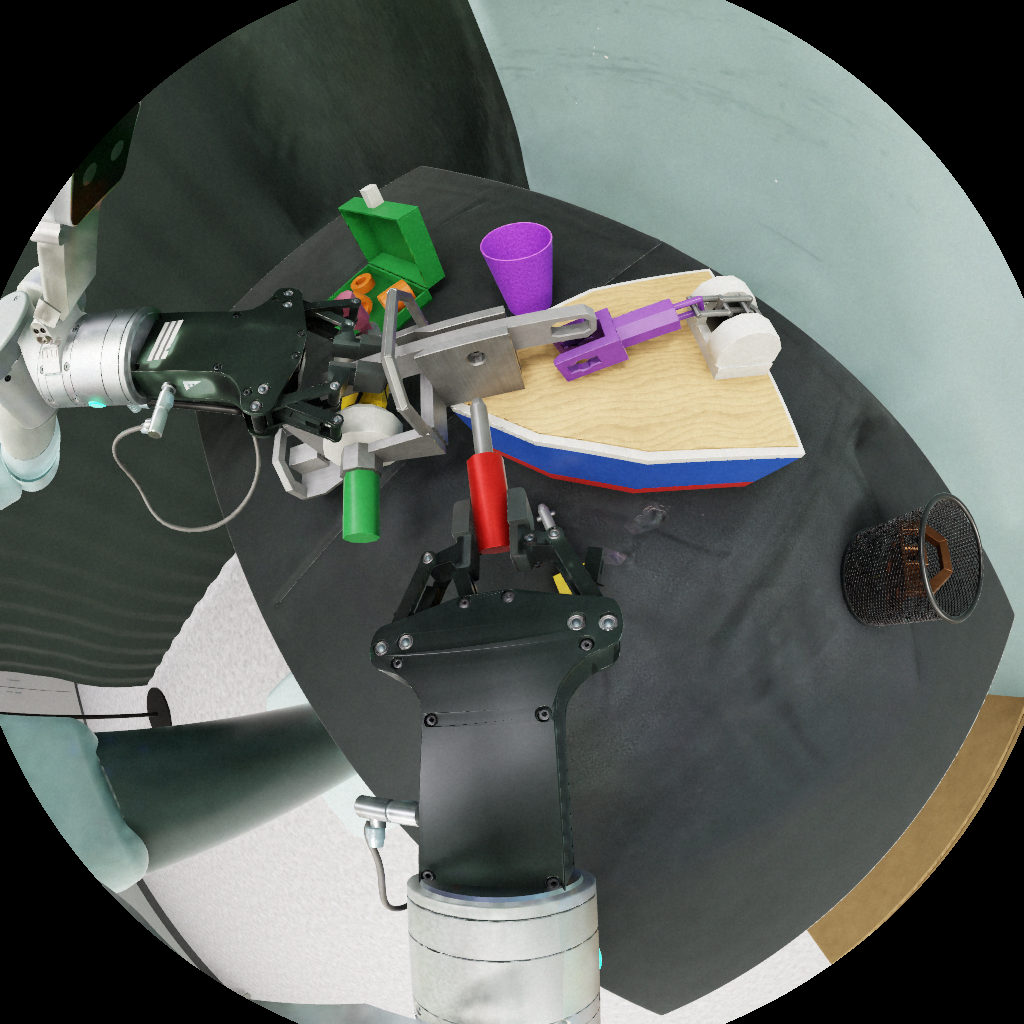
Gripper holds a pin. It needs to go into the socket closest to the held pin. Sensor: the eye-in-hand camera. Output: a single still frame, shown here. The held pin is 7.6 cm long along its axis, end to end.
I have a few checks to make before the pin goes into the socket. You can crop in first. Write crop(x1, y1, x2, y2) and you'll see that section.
crop(420, 330, 550, 460)
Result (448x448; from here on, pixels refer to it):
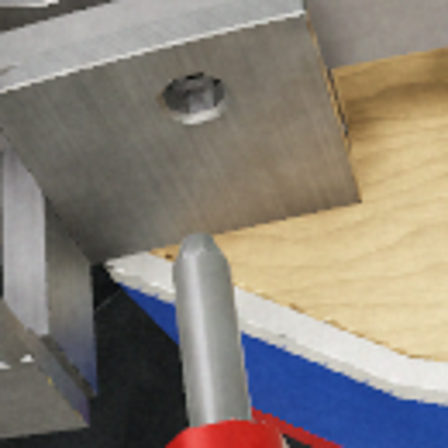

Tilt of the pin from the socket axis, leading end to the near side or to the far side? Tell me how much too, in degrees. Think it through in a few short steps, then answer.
If it were straight, the pin would be seen about 56° from end-on
It's seen about 57° from end-on
Its tail end leans 57 - 56 = 1° to the far side, so its leading end points to the near side
Answer: Near side, 1 degree

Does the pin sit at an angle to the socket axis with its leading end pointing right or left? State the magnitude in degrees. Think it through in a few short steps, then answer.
Leading end at [197, 239]
30 mm back along its center line: [221, 424]
If it were straight, that would be at [216, 422]
The difference has a component of 4.8 px right
At about 7.43 px/mm, that's 4.8 / 7.43 = 0.6 mm
Its tail end leans asin(0.6 / 30) = 1° that way, so its leading end points left
Answer: Left, 1 degree

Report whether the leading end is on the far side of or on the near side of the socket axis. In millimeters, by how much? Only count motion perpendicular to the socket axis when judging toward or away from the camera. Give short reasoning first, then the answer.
Leading end at [197, 239], socket at [194, 98]
Gap along the axis ≈ 25.0 mm
Pushed straight in, it lands at [185, 108]
Its miss has a component of 9.3 px to the far side
Scale that way ≈ 4.1 px/mm
Offset = 9.3 / 4.1 = 2.3 mm
Answer: Far side, 2.3 mm

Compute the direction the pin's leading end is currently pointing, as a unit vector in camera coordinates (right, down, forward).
[-0.14, -0.95, 0.27]

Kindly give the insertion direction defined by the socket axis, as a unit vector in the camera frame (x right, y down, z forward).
[-0.12, -0.95, 0.29]

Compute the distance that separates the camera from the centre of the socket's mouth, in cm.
20.6 cm

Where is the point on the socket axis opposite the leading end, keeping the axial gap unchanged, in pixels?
[208, 229]
